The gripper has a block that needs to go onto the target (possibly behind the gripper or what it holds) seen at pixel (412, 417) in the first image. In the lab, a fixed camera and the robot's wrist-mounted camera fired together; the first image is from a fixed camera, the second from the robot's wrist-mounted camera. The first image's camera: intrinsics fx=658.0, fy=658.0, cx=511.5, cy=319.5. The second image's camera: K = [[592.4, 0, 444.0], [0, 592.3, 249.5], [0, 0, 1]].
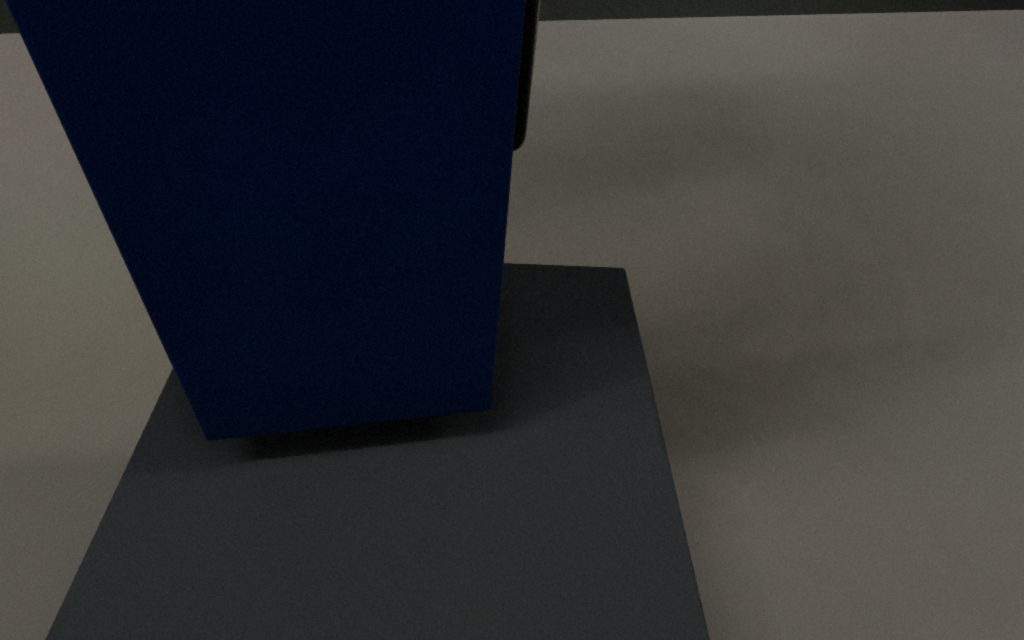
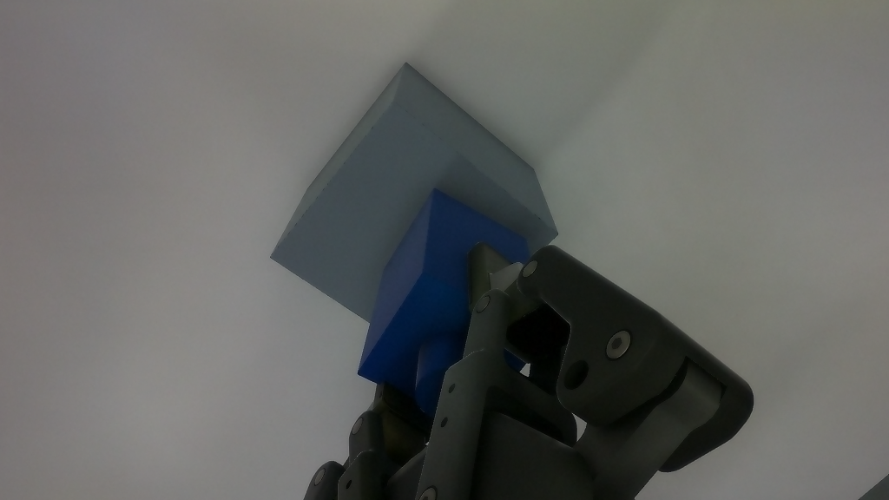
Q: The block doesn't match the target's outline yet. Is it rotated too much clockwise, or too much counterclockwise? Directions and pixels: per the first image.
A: It's rotated too much counterclockwise.
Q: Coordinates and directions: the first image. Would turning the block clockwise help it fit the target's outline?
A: Yes.
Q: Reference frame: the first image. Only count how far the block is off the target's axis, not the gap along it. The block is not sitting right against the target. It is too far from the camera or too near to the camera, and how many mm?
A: Too far from the camera, by 15 mm.
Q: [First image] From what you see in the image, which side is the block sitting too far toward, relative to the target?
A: The left
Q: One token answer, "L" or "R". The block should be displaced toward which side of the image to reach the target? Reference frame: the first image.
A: R
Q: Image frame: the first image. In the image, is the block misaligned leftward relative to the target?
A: Yes
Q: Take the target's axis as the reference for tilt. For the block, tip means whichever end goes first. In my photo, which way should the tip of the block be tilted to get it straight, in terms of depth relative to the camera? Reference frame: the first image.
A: Toward the camera
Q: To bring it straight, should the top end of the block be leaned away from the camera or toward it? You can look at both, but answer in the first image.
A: Lean it 2 degrees away from the camera.
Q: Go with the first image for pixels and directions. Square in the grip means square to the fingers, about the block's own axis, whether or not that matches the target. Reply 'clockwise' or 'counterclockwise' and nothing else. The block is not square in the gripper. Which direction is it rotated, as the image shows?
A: counterclockwise
